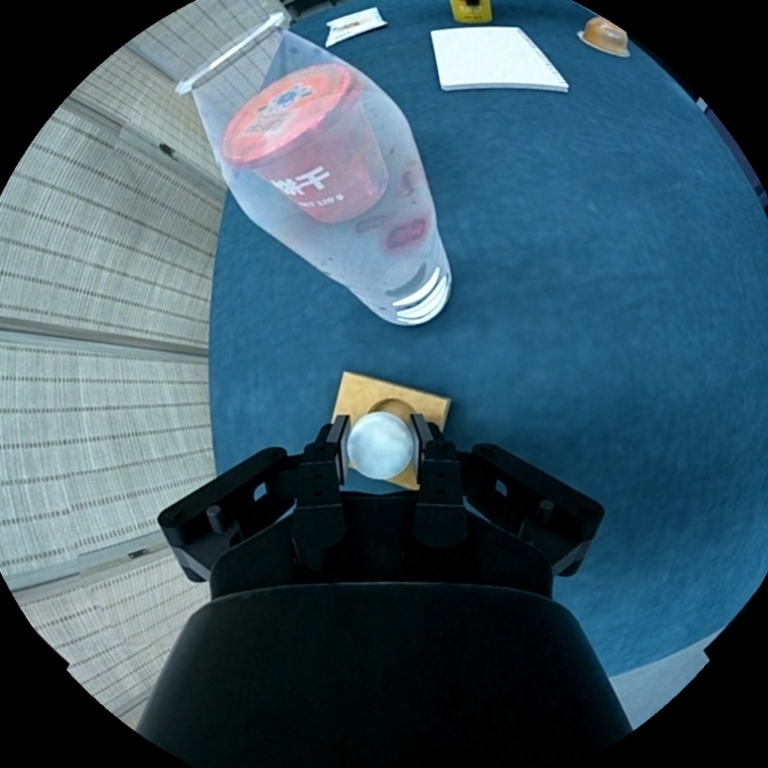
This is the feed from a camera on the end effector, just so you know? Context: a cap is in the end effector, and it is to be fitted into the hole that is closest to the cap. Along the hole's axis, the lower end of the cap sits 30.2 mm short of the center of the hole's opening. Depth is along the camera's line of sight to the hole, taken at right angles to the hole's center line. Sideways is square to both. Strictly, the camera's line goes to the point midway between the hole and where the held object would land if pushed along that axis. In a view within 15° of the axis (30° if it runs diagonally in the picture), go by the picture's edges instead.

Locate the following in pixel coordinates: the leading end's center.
x=380, y=441

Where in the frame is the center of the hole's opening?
x=391, y=426

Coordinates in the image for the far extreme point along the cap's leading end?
x=353, y=454

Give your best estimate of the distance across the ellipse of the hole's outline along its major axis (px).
58

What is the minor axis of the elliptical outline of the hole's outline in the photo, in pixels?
55

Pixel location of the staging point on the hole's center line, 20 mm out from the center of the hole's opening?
x=382, y=430

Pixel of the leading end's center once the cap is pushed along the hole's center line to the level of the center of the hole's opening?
x=394, y=434

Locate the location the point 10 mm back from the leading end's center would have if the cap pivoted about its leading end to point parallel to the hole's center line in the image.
x=374, y=444

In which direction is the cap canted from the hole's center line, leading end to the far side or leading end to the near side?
Far side

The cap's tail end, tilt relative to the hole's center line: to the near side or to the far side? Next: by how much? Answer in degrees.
16° to the near side

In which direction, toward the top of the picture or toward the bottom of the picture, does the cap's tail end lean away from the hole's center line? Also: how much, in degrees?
8° down

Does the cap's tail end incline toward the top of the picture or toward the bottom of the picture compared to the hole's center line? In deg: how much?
8° down
